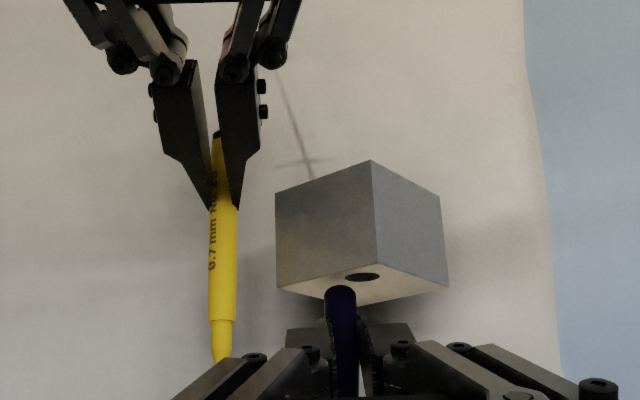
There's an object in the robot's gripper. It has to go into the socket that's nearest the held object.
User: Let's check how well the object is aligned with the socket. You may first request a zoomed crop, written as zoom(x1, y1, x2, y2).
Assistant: zoom(260, 240, 420, 400)
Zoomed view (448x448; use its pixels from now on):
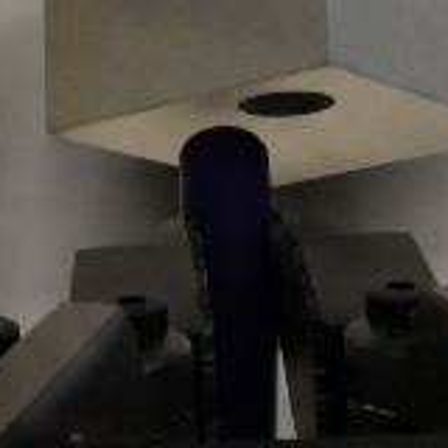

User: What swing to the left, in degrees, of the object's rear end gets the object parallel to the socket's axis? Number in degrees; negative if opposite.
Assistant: 1

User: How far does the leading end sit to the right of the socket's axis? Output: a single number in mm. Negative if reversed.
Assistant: -8.2

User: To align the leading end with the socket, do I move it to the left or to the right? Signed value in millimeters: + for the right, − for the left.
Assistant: 8.2

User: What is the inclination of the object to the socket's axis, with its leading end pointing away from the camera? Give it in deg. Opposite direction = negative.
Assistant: 24

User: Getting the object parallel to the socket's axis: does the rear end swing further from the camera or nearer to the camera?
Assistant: further

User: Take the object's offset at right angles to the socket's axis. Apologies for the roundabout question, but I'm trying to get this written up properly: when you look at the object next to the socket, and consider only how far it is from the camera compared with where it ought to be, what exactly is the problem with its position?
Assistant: It's too far from the camera

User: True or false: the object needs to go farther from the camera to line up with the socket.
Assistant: False
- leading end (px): (223, 151)
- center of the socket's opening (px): (286, 104)
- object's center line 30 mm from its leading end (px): (236, 364)
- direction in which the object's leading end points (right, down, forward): [-0.03, -0.70, 0.71]
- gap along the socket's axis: 4.9 mm
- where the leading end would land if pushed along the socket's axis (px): (220, 113)
